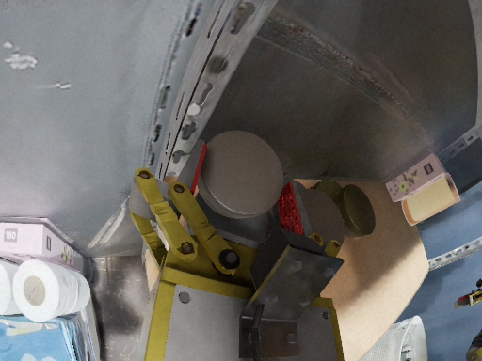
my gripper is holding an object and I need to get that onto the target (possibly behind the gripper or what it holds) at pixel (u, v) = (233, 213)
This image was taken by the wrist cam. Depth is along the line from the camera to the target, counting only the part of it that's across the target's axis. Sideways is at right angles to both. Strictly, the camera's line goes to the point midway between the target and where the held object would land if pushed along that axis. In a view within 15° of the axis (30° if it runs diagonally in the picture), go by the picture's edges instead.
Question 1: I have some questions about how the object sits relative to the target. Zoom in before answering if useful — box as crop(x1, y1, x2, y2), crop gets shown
crop(110, 140, 300, 330)
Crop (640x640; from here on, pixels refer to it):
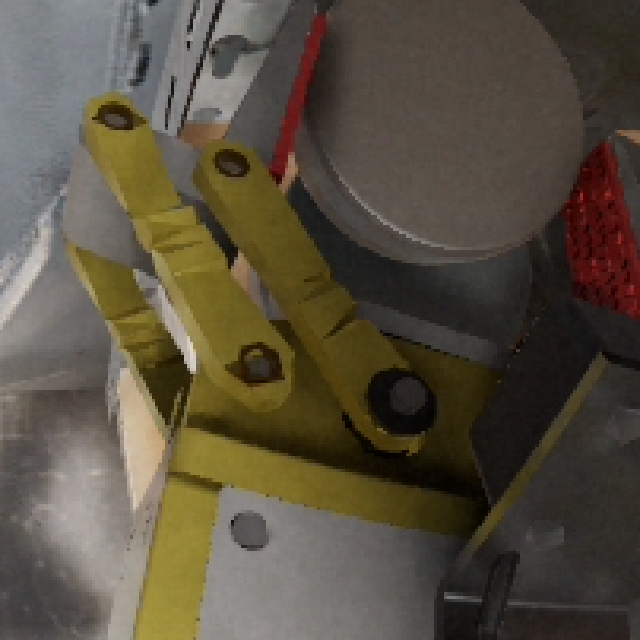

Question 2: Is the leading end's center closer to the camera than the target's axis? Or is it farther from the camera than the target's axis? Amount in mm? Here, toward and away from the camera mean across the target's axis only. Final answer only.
Farther, 18.2 mm

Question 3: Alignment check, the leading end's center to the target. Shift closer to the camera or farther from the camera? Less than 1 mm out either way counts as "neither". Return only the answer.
Closer

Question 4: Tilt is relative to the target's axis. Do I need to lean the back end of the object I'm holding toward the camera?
No.

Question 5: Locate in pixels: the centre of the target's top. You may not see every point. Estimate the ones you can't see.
(416, 246)

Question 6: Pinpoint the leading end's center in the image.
(419, 130)

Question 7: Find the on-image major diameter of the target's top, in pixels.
273 px

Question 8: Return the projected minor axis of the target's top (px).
227 px

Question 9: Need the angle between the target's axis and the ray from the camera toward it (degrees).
33°

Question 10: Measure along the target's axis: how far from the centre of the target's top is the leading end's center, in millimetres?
15.4 mm

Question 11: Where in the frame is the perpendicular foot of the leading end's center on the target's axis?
(440, 226)

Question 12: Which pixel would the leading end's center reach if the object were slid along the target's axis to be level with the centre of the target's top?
(397, 155)
